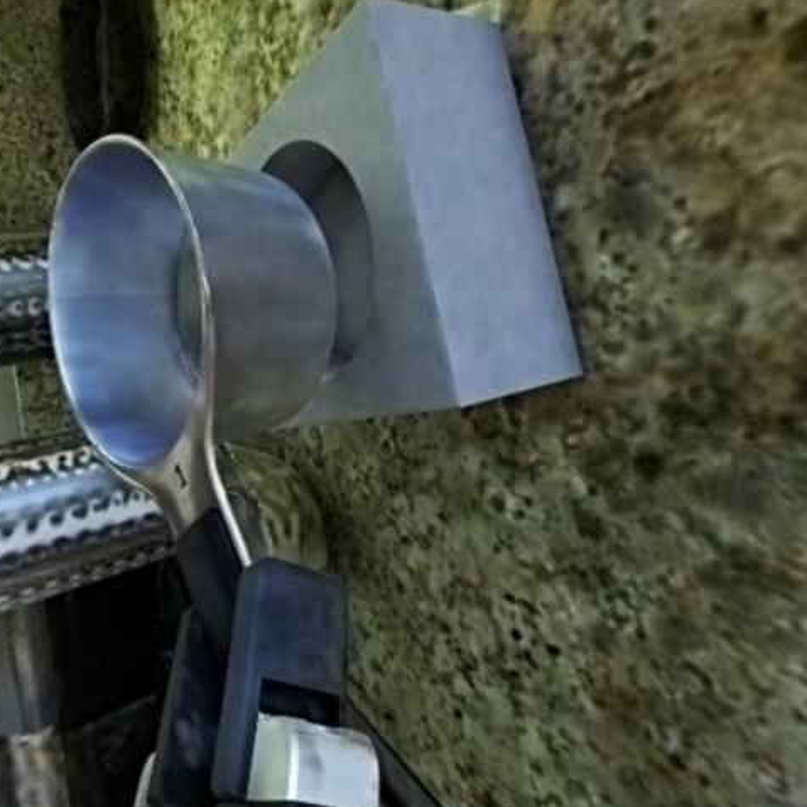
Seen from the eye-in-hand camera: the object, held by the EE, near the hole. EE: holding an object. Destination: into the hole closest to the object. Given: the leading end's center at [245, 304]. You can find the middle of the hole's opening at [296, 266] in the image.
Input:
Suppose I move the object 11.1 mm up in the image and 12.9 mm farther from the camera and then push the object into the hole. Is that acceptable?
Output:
No. Swing the object's back end 3° down in the image and 12° farther from the camera, pivoting on its leading end. Then make that move, and push it straight in.
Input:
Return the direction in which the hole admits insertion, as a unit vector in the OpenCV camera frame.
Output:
[0.86, -0.15, 0.49]
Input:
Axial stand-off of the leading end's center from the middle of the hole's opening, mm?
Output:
28.7 mm
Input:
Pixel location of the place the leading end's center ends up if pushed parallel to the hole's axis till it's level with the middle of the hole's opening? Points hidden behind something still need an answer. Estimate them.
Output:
[319, 296]
